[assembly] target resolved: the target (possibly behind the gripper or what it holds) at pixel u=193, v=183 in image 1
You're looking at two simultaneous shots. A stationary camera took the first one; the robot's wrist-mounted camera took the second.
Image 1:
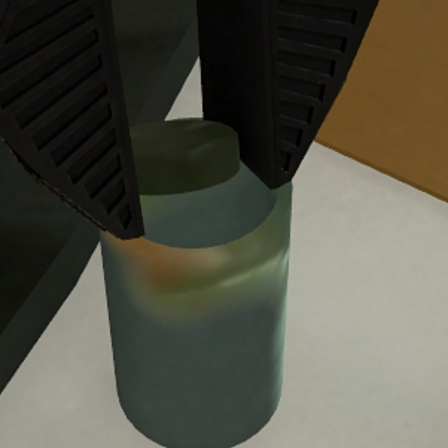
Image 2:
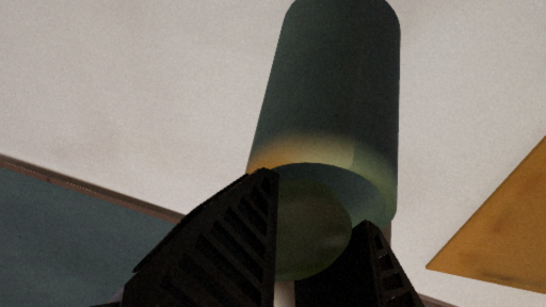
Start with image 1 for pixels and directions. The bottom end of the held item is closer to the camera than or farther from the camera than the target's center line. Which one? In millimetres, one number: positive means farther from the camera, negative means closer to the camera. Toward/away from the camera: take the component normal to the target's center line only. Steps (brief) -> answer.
Image 1: leading end at [170, 173], target at [193, 183]
Image 2: leading end at [290, 222], target at [317, 204]
Let g be the gap along the axis, d the offset away from image 1's camera, and s the offset to the right in image 1
s ≈ -4.2 mm
In image 1 it looks 2.0 mm out along the axis: 0.69 g + 0.72 d + 0.01 s = 2.0
In image 2 it looks 5.2 mm out along the axis: 0.84 g - 0.27 d + 0.47 s = 5.2
Solving: g = 7.2 mm, d = -4.1 mm
Answer: -4.1
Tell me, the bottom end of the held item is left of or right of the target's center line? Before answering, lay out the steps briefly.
Leading end at [170, 173], target at [193, 183]
Gap along the axis ≈ 7.2 mm
Pushed straight in, it lands at [172, 200]
Its miss has a component of 22.2 px left
Scale that way ≈ 5.25 px/mm
Offset = 22.2 / 5.25 = 4.2 mm
Answer: left
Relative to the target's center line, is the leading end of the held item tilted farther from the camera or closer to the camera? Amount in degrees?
closer, 29°
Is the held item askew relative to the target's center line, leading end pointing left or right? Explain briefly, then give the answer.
Leading end at [170, 173]
10 mm back along its center line: [165, 121]
If it were straight, that would be at [168, 134]
The difference has a component of 2.9 px left
At about 5.52 px/mm, that's 2.9 / 5.52 = 0.5 mm
Its rear end leans asin(0.5 / 10) = 3° that way, so its leading end points right
Answer: right
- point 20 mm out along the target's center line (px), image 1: [191, 106]
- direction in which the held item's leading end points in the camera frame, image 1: [0.09, 0.96, 0.27]
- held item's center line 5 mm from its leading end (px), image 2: [295, 237]
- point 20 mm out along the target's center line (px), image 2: [306, 279]
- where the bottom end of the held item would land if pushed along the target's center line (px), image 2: [294, 197]
